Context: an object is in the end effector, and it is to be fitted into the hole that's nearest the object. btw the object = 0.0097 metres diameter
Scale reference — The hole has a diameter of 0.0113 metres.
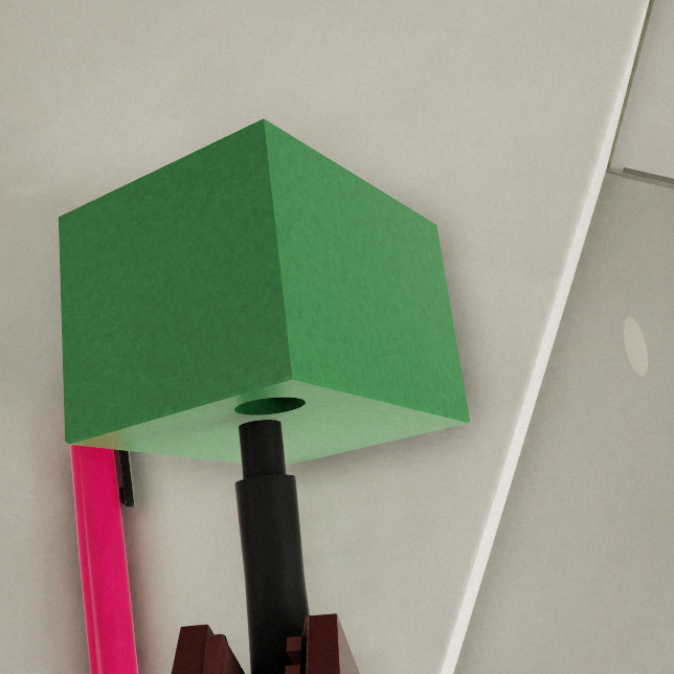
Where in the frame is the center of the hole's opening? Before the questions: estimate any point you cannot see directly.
[270, 406]

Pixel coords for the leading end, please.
[259, 424]

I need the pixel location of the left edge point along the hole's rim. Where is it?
[234, 410]

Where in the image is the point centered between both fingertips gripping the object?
[275, 664]

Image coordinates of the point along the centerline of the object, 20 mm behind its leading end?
[272, 551]

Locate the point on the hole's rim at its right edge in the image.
[305, 402]

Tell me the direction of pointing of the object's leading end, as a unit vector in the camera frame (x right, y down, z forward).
[-0.12, -0.94, 0.32]

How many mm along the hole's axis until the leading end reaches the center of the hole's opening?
2.1 mm

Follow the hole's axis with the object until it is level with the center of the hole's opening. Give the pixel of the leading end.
[258, 412]

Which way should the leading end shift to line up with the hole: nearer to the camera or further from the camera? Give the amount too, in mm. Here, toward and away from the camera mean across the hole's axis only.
Nearer, 3.4 mm

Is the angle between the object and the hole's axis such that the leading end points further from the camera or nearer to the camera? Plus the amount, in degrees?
Further, 1°
